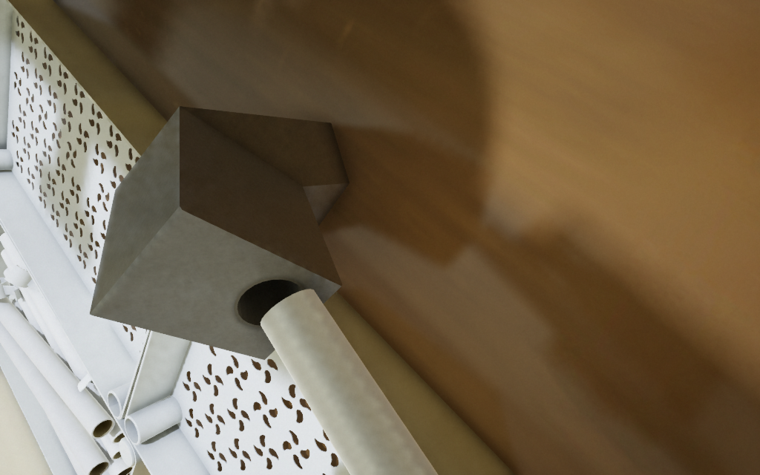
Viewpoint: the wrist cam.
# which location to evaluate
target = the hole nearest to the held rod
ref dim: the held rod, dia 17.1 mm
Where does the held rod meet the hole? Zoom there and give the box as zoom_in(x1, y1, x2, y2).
zoom_in(150, 135, 490, 475)
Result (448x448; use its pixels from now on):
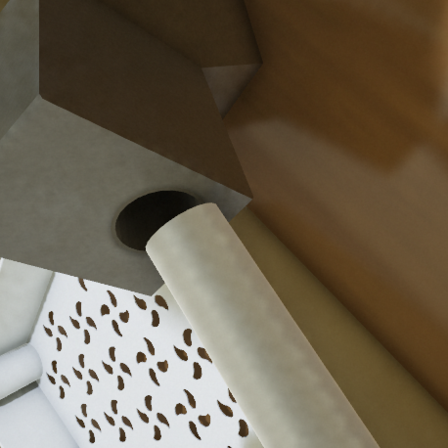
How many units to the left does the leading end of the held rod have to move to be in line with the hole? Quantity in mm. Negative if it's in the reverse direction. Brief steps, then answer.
Leading end at (182, 228), hole at (160, 222)
Gap along the axis ≈ 4.8 mm
Pushed straight in, it lands at (178, 211)
Its miss has a component of 19.6 px to the right
Scale that way ≈ 4.74 px/mm
Offset = 19.6 / 4.74 = 4.1 mm
Final answer: 4.1
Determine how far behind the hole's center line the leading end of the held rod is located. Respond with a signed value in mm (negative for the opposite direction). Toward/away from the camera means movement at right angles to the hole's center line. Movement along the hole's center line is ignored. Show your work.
Leading end at (182, 228), hole at (160, 222)
Gap along the axis ≈ 4.8 mm
Pushed straight in, it lands at (178, 211)
Its miss has a component of 5.3 px toward the viewer
Scale that way ≈ 3.09 px/mm
Offset = 5.3 / 3.09 = 1.7 mm
Final answer: -1.7
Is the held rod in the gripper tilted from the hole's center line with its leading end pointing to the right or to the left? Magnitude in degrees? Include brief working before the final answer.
Leading end at (182, 228)
30 mm back along its center line: (261, 351)
If it were straight, that would be at (215, 355)
The difference has a component of 49.1 px to the right
At about 5.57 px/mm, that's 49.1 / 5.57 = 8.8 mm
Its back end leans asin(8.8 / 30) = 17° that way, so its leading end points to the left
Final answer: left, 17°
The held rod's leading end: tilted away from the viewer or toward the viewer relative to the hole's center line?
toward
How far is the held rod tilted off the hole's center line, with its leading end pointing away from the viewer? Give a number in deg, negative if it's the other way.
-22
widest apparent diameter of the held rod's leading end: 84 px
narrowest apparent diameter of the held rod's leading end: 25 px
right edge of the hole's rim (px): (203, 210)
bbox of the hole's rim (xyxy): [114, 190, 203, 251]
